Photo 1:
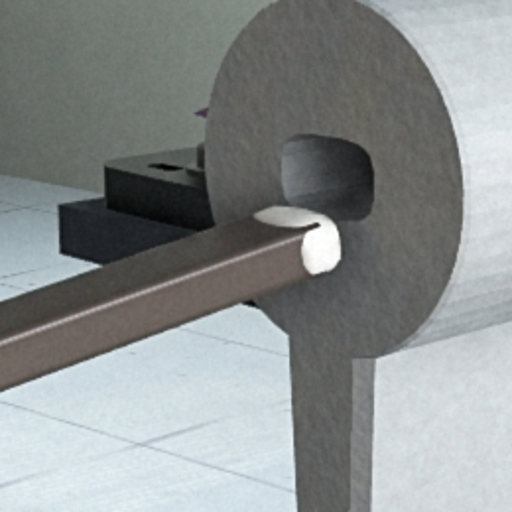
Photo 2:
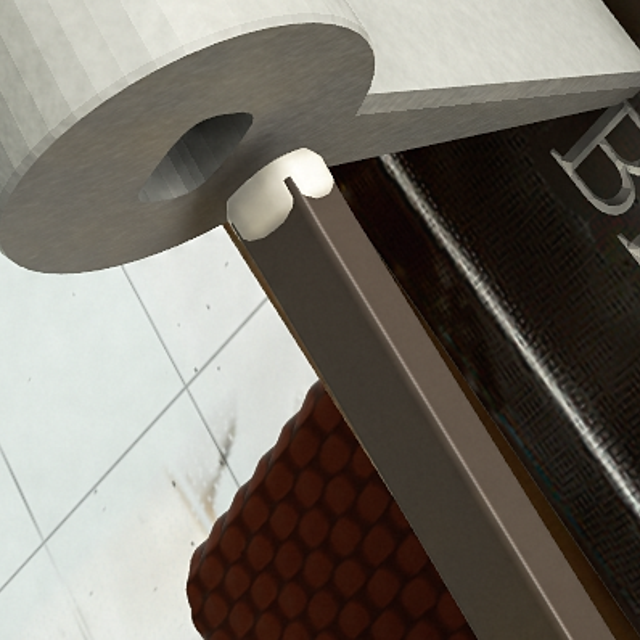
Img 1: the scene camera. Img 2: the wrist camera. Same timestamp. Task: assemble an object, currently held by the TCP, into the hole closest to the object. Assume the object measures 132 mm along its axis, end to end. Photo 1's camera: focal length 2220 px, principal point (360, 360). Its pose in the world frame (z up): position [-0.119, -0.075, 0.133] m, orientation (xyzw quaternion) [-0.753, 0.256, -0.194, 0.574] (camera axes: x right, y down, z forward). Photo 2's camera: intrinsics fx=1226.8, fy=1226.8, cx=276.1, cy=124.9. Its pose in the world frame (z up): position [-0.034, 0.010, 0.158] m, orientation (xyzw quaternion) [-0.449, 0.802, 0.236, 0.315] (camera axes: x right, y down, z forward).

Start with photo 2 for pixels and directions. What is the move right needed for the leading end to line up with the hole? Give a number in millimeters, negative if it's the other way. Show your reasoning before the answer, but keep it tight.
Leading end at (263, 172), hole at (195, 158)
Gap along the axis ≈ 2.9 mm
Pushed straight in, it lands at (245, 142)
Its miss has a component of 51.7 px right
Scale that way ≈ 12.91 px/mm
Offset = 51.7 / 12.91 = 4.0 mm
=> -4.0

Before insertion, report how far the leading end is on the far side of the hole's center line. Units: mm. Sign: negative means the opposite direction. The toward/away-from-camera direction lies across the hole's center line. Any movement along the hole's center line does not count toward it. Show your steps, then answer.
Photo 2: leading end at (263, 172), hole at (195, 158)
Photo 1: leading end at (314, 233), hole at (326, 177)
Let g be the gap along the axis, d the offset away from photo 2's camera, and s the offset to the right in photo 2
s ≈ 4.0 mm
In photo 2 it looks 3.5 mm out along the axis: 0.92 g + 0.39 d - 0.01 s = 3.5
In photo 1 it looks 4.5 mm across the axis (down is positive): 0.51 d + 0.86 s = 4.5
Solving: g = 3.0 mm, d = 2.1 mm
=> 2.1

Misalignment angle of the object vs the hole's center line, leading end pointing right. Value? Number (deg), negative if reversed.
-1

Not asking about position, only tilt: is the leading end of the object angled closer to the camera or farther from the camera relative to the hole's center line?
closer
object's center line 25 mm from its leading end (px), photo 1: (67, 322)
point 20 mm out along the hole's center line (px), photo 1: (150, 211)
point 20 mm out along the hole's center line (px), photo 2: (323, 386)
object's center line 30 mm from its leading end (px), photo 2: (473, 520)
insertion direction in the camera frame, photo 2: [-0.47, -0.79, 0.38]
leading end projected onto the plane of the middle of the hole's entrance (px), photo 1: (338, 228)
